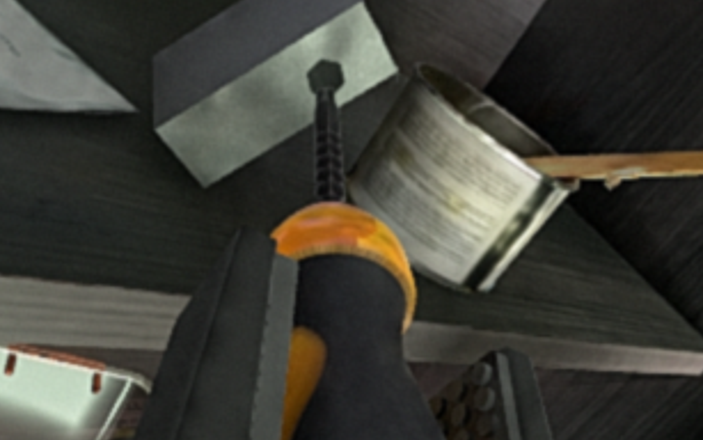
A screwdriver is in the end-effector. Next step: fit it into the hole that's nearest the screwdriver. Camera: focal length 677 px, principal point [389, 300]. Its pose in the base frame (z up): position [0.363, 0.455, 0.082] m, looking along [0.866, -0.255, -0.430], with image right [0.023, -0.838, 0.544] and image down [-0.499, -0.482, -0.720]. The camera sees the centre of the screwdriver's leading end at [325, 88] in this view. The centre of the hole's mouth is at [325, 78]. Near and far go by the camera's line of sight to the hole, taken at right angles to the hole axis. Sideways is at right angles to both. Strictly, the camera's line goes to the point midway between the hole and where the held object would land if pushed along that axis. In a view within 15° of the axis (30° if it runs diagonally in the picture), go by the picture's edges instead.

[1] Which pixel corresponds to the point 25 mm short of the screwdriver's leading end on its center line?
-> [327, 138]

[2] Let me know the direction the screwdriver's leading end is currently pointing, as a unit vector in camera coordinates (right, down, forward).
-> [-0.08, -0.66, 0.74]

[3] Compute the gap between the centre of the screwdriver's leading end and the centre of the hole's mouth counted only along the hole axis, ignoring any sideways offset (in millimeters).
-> 4.3

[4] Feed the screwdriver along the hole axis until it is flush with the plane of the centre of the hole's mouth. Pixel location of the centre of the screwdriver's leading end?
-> [322, 81]

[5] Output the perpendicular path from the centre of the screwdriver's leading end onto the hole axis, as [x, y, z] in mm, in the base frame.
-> [0.1, -0.3, 1.1]

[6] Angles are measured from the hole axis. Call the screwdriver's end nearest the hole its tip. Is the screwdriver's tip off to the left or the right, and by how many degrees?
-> The right, 9.8°

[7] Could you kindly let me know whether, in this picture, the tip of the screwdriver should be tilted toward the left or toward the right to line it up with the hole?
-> The tip should be tilted toward the left.

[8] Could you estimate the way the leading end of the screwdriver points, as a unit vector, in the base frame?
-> [0.97, 0.20, 0.11]
